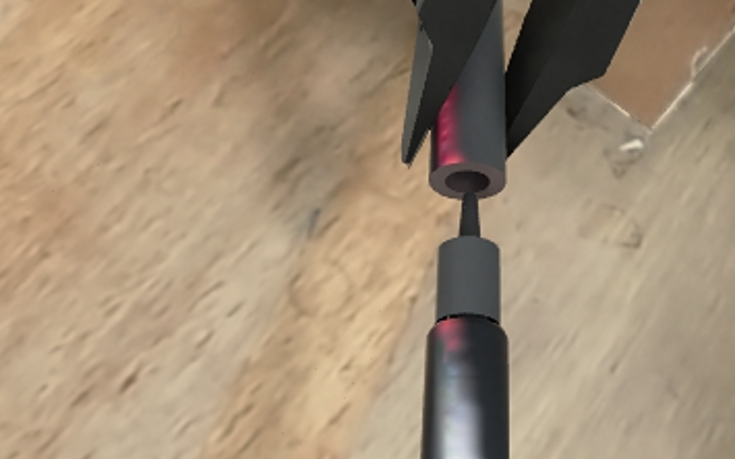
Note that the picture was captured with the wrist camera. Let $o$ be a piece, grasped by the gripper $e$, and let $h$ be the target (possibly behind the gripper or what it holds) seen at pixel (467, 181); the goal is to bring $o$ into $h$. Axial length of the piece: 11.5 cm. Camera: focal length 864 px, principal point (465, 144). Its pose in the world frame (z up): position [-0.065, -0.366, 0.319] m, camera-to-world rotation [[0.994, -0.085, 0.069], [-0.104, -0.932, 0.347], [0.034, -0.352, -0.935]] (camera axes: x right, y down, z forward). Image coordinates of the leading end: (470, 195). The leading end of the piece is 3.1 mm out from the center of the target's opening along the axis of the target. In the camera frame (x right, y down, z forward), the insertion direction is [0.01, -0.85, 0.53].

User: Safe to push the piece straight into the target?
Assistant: No. Tilt the piece's back end 3° further from the camera, pivoting on its leading end. Then guide it straight in.

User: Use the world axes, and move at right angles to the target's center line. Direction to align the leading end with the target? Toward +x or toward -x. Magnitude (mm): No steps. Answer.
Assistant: 0.5 mm -x

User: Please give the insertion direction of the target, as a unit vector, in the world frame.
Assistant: [0.12, 0.97, -0.20]

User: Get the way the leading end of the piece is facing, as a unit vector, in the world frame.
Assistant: [0.13, 0.96, -0.26]

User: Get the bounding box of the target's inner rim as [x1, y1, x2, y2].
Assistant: [444, 170, 490, 193]

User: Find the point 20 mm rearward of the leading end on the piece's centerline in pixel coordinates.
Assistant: (468, 288)

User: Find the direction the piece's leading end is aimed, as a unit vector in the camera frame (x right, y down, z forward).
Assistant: [0.02, -0.81, 0.58]

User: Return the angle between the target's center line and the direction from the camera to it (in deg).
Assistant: 60

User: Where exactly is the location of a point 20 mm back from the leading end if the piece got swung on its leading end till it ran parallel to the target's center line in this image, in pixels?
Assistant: (469, 291)

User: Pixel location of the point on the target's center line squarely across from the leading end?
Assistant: (467, 195)

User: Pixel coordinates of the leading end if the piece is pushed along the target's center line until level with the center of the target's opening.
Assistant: (470, 181)
